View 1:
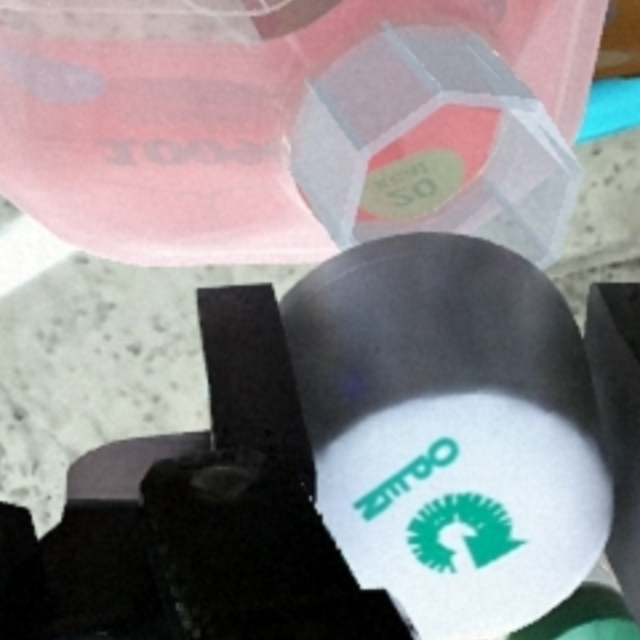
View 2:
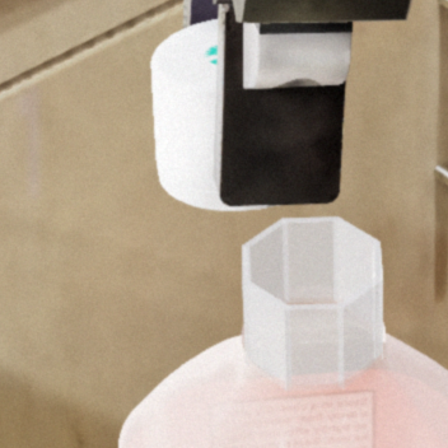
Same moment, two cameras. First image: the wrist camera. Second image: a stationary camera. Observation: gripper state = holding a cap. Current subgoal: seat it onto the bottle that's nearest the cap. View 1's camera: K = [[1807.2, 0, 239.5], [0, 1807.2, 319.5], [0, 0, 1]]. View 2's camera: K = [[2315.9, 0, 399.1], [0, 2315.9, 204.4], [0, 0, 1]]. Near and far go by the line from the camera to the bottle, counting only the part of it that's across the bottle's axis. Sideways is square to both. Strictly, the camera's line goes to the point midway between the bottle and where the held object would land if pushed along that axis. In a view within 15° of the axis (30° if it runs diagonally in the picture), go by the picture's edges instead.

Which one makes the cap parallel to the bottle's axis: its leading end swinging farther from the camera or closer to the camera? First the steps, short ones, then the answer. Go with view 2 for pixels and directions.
Leading end at x=248, y=166
10 mm back along its center line: x=242, y=117
If it were straight, that would be at x=247, y=122
The difference has a component of 5.9 px farther from the camera
At about 3.43 px/mm, that's 5.9 / 3.43 = 1.7 mm
Its rear end leans asin(1.7 / 10) = 10° that way, so its leading end points closer to the camera
So: farther

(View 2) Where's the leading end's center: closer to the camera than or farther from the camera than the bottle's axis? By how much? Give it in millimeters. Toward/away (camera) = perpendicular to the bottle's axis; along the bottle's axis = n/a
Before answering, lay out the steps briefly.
View 2: leading end at x=248, y=166, bottle at x=311, y=262
View 1: leading end at x=414, y=375, bottle at x=460, y=208
Let g be the gap along the axis, d the offset away from view 2's camera, and s the offset to the right in view 2
s ≈ -10.9 mm
In view 2 it looks 17.5 mm out along the axis: 0.75 g + 0.66 d + 0.01 s = 17.5
In view 1 it looks 10.2 mm out along the axis: 0.55 g - 0.62 d - 0.56 s = 10.2
Solving: g = 16.5 mm, d = 8.0 mm
So: farther, 8.0 mm

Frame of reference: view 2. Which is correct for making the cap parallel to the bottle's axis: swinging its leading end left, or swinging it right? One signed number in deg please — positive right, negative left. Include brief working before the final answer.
Leading end at x=248, y=166
10 mm back along its center line: x=242, y=117
If it were straight, that would be at x=247, y=122
The difference has a component of 4.2 px left
At about 5.63 px/mm, that's 4.2 / 5.63 = 0.7 mm
Its rear end leans asin(0.7 / 10) = 4° that way, so its leading end points right
So: -4

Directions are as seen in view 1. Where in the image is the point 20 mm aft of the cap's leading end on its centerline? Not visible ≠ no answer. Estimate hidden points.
x=445, y=501

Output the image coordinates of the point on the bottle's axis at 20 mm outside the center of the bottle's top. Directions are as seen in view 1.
x=531, y=299

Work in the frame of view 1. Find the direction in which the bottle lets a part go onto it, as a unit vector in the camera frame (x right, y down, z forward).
[-0.24, -0.48, 0.84]

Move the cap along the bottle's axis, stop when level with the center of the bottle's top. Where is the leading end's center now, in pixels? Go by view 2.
x=251, y=235

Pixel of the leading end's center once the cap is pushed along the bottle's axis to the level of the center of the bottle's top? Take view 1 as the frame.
x=365, y=296
